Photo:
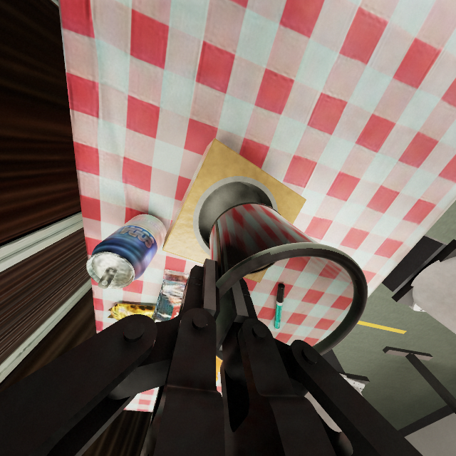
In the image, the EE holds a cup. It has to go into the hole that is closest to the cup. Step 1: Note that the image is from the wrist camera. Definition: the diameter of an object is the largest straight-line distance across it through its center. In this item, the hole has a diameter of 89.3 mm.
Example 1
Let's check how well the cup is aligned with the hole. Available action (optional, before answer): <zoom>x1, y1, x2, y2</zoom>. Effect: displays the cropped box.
<zoom>150, 130, 420, 400</zoom>
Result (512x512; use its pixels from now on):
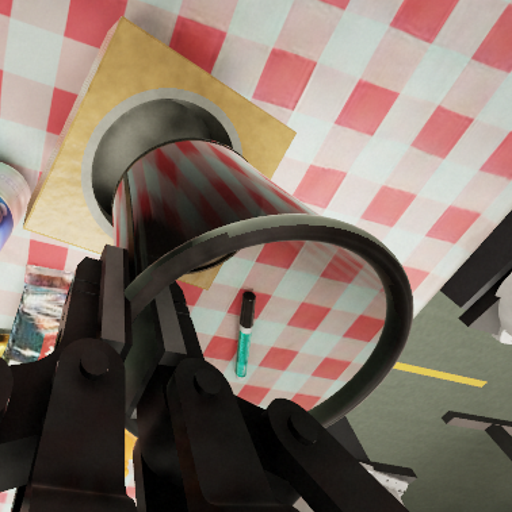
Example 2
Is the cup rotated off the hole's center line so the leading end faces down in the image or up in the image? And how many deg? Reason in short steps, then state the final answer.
Leading end at [186, 209]
50 mm back along its center line: [212, 263]
If it were straight, that would be at [234, 249]
The difference has a component of 12.2 px down in the image
At about 2.15 px/mm, that's 12.2 / 2.15 = 5.7 mm
Its rear end leans asin(5.7 / 50) = 7° that way, so its leading end points up in the image
Final answer: 7 deg up
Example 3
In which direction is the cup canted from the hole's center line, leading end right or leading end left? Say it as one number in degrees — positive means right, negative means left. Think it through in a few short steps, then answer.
Leading end at [186, 209]
50 mm back along its center line: [212, 263]
If it were straight, that would be at [234, 249]
The difference has a component of 19.7 px left
At about 2.17 px/mm, that's 19.7 / 2.17 = 9.1 mm
Its rear end leans asin(9.1 / 50) = 10° that way, so its leading end points right
Final answer: +10
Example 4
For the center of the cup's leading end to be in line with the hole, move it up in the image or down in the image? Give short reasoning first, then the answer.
Leading end at [186, 209], hole at [167, 175]
Gap along the axis ≈ 15.5 mm
Pushed straight in, it lands at [176, 200]
Its miss has a component of 26.1 px down in the image
Scale that way ≈ 1.59 px/mm
Offset = 26.1 / 1.59 = 16.4 mm
Final answer: Up
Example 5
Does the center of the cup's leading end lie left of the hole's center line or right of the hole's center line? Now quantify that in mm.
6.1 mm right
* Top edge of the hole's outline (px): [169, 96]
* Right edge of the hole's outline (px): [234, 170]
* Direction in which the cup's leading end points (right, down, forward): [-0.10, -0.39, 0.92]
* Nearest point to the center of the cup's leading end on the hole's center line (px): [177, 182]
